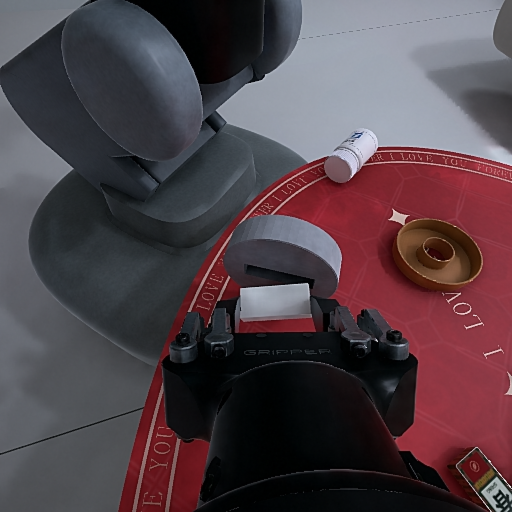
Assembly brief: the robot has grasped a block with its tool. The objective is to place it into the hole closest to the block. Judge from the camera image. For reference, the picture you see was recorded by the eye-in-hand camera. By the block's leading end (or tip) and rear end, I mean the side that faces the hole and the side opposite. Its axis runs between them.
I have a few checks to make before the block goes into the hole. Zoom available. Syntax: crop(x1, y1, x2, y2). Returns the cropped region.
crop(210, 190, 360, 340)
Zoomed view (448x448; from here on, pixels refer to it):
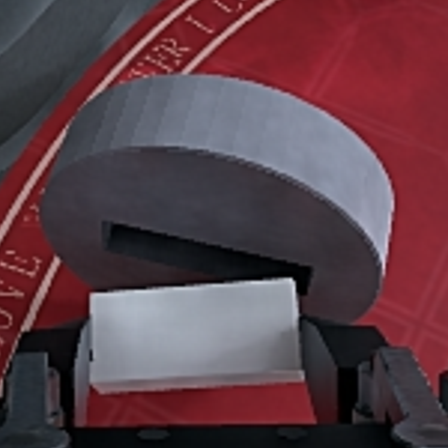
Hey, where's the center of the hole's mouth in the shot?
(204, 258)
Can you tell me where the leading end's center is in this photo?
(192, 292)
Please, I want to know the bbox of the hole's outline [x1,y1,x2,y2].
[101, 219, 315, 297]
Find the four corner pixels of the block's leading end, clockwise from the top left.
(88, 292), (294, 277), (296, 292), (99, 306)
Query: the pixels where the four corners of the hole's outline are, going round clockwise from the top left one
(101, 219), (315, 267), (306, 297), (102, 250)
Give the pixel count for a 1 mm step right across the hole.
4.0
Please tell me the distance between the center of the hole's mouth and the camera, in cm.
24.1 cm
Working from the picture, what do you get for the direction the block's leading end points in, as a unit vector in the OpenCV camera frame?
[-0.01, -0.91, 0.42]
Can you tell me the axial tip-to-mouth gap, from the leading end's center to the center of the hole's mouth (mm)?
10 mm
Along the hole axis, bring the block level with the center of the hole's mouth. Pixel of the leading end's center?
(201, 257)
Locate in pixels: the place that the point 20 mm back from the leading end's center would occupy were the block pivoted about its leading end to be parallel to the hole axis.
(173, 365)
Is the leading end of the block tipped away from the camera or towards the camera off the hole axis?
towards
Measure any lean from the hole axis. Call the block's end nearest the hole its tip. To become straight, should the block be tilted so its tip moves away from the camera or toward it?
It should be tilted so its tip moves away from the camera.
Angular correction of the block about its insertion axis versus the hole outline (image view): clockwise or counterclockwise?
clockwise
